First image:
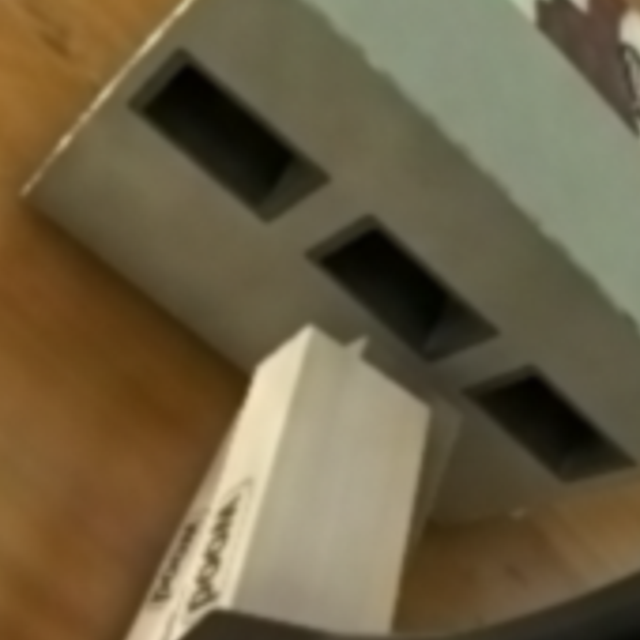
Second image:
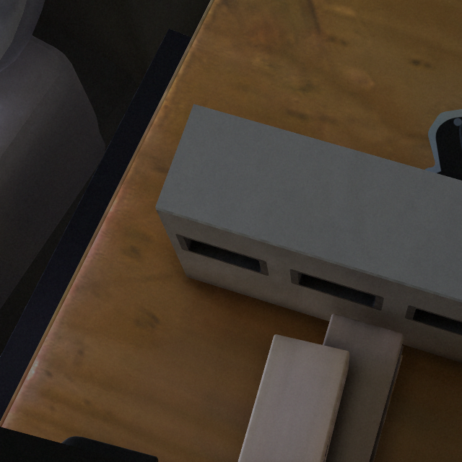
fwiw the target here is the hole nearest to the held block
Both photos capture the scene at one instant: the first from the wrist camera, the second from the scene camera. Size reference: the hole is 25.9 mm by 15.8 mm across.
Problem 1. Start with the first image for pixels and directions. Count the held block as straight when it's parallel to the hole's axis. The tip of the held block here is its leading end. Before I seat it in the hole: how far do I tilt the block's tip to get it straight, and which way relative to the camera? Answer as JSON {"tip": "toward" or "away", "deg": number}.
{"tip": "toward", "deg": 9}
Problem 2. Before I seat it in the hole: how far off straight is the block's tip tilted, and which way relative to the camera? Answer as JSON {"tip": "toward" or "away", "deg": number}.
{"tip": "away", "deg": 9}
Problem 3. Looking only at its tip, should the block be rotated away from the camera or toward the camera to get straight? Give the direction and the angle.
Toward the camera, 9°
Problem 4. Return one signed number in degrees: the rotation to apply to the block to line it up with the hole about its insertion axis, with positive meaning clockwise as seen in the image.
3
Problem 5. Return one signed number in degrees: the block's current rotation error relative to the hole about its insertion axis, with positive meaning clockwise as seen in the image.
-3
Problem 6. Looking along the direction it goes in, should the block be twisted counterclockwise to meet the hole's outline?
No.
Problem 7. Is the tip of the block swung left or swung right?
It's swung left.
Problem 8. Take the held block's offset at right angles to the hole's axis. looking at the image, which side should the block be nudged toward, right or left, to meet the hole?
right
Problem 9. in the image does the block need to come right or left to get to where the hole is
right
